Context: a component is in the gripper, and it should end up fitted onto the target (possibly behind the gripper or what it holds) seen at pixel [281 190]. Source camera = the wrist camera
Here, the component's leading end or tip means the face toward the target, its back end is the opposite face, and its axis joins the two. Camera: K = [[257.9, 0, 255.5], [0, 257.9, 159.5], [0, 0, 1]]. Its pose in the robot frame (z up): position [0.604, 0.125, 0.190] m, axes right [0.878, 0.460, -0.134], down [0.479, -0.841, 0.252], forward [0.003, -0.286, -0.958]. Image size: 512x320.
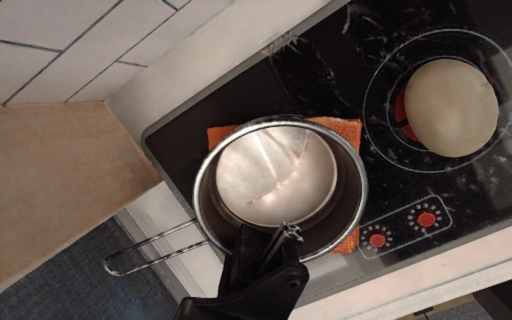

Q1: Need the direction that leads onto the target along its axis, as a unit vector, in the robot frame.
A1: [0.00, 0.00, -1.00]
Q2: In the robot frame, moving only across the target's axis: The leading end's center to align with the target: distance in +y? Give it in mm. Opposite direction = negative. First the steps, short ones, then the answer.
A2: Move right ≈ 5.3 mm, along [0.93, 0.36, 0.00]
Move away from the camera ≈ 14.4 mm, along [0.36, -0.93, 0.00]
y: 5.3 × 0.36 + 14.4 × -0.93 = -11.5 mm
Answer: -11.5
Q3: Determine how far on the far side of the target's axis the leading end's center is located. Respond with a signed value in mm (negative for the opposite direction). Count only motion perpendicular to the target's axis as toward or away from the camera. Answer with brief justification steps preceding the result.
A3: Leading end at x=275, y=178, target at x=281, y=190
Gap along the axis ≈ 16.8 mm
Pushed straight on, it lands at x=277, y=171
Its miss has a component of 18.5 px toward the camera
Scale that way ≈ 1.28 px/mm
Offset = 18.5 / 1.28 = 14.5 mm
Answer: -14.5
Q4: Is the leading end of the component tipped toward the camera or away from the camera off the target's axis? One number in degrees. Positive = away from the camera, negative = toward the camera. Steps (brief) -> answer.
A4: Leading end at x=275, y=178
20 mm back along its center line: x=278, y=195
If it were straight, that would be at x=273, y=189
The difference has a component of 5.0 px away from the camera
At about 1.56 px/mm, that's 5.0 / 1.56 = 3.2 mm
Its back end leans asin(3.2 / 20) = 9° that way, so its leading end points toward the camera
Answer: -9
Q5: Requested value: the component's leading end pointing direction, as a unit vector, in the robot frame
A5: [-0.23, 0.09, -0.97]
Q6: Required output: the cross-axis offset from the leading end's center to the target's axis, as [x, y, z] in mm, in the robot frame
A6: [10.2, -11.5, 0.0]
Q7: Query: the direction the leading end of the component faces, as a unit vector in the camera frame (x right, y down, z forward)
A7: [-0.03, -0.42, 0.90]
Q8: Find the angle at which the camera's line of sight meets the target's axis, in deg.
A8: 21°
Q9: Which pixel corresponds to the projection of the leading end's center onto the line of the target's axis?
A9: x=280, y=199
